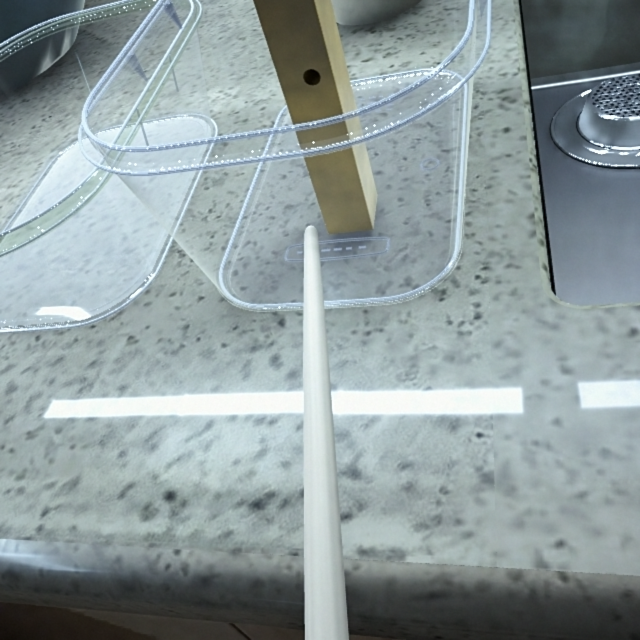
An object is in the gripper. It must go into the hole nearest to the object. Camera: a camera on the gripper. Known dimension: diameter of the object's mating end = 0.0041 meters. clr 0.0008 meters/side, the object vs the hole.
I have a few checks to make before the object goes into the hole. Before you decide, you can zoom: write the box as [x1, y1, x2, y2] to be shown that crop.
[140, 60, 440, 360]
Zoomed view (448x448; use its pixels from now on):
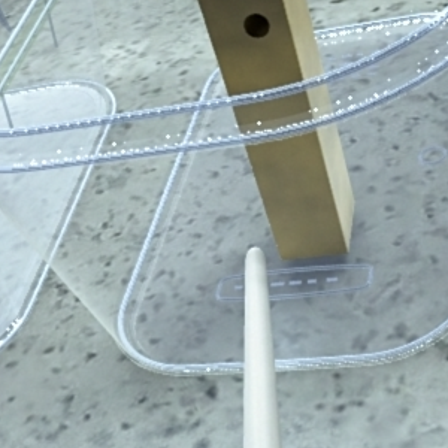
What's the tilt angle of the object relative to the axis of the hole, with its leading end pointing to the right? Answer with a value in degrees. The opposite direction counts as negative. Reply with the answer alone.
-7
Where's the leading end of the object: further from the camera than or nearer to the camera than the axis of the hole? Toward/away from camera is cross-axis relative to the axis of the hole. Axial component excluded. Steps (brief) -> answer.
Leading end at (255, 251), hole at (256, 25)
Gap along the axis ≈ 61.9 mm
Pushed straight in, it lands at (294, 66)
Its miss has a component of 29.6 px further from the camera
Scale that way ≈ 4.17 px/mm
Offset = 29.6 / 4.17 = 7.1 mm
So: further
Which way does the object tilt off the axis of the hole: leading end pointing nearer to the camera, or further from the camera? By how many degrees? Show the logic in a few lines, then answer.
Leading end at (255, 251)
30 mm back along its center line: (259, 355)
If it were straight, that would be at (228, 375)
The difference has a component of 23.1 px nearer to the camera
At about 4.19 px/mm, that's 23.1 / 4.19 = 5.5 mm
Its back end leans asin(5.5 / 30) = 11° that way, so its leading end points further from the camera
So: 11 degrees further
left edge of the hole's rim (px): (243, 22)
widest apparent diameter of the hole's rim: 27 px
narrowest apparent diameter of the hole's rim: 24 px
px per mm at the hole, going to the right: 4.7
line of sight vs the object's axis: 32 degrees
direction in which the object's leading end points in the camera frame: [-0.03, -0.65, 0.76]
